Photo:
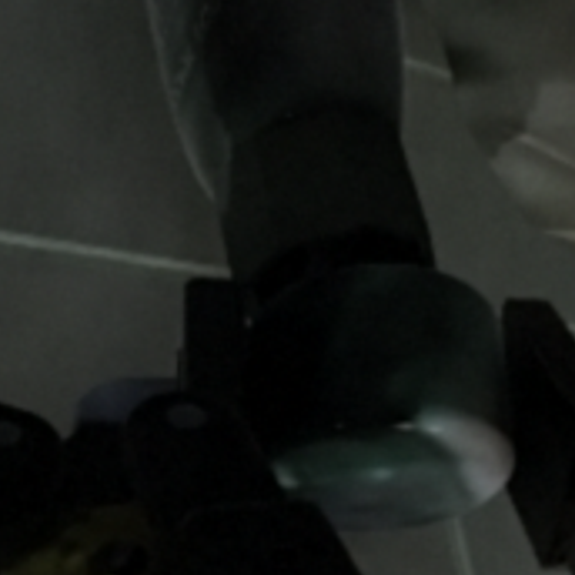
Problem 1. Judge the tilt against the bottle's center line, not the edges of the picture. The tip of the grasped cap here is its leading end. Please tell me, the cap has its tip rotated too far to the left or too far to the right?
Too far to the right.

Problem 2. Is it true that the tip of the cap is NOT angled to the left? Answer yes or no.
yes

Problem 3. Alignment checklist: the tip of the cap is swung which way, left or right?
right

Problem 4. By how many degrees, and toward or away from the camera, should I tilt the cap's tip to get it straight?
7 degrees, toward the camera.

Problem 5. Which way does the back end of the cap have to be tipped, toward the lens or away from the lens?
Away from the lens

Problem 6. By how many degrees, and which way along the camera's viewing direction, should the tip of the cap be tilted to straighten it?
7° toward the camera

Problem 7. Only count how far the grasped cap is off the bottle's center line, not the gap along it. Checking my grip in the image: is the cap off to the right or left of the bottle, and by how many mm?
Right, 2.6 mm

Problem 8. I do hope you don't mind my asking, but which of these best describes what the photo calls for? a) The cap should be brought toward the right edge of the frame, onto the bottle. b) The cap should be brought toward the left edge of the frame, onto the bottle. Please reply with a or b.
b

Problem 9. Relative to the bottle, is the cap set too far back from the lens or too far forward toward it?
Too far forward toward the lens, 5.1 mm.
